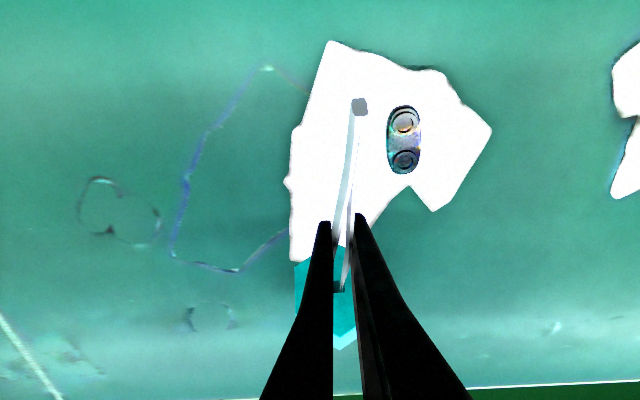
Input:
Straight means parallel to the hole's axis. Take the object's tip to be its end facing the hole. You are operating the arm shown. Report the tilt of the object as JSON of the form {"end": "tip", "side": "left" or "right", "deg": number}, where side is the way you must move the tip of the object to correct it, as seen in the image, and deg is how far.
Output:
{"end": "tip", "side": "right", "deg": 3}
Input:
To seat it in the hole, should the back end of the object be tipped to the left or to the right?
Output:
left
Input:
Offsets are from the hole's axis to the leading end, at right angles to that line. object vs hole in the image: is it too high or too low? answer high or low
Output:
low
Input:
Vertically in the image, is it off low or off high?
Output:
Low
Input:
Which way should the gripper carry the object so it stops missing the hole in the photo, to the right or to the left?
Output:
It should carry it to the right.
